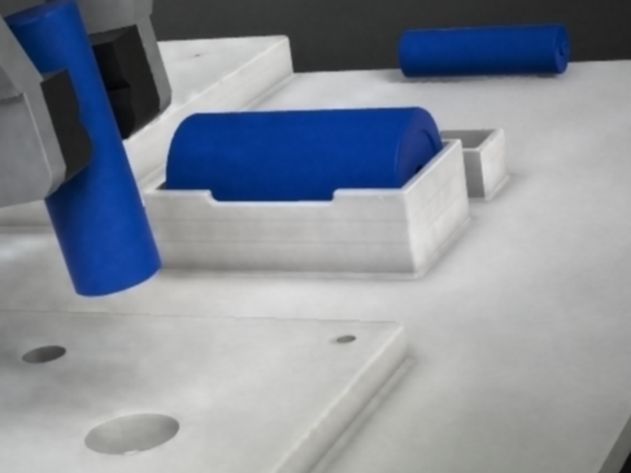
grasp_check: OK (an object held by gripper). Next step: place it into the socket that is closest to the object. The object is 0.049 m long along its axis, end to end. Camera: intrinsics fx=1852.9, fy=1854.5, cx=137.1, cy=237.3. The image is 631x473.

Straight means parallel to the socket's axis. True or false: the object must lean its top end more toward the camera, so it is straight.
True

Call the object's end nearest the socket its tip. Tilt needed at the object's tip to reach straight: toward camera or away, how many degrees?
Away, 3°

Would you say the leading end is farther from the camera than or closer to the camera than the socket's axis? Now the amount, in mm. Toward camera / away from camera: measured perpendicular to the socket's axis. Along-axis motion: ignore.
Closer, 1 mm

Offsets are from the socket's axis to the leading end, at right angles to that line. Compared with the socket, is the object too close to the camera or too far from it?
Too close

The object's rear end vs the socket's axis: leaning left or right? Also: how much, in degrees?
Left, 8 degrees

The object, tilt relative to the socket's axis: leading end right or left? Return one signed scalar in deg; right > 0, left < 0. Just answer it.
8

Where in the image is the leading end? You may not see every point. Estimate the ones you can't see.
(119, 279)

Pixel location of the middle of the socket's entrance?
(131, 432)

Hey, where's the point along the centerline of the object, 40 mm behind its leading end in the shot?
(47, 63)

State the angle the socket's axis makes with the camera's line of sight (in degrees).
66 degrees

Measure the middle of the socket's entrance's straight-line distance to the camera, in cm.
33.6 cm

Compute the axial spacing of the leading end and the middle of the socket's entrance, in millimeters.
30 mm

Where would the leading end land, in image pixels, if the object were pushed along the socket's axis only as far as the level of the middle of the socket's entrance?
(146, 432)

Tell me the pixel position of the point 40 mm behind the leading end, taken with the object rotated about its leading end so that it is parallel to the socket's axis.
(80, 58)
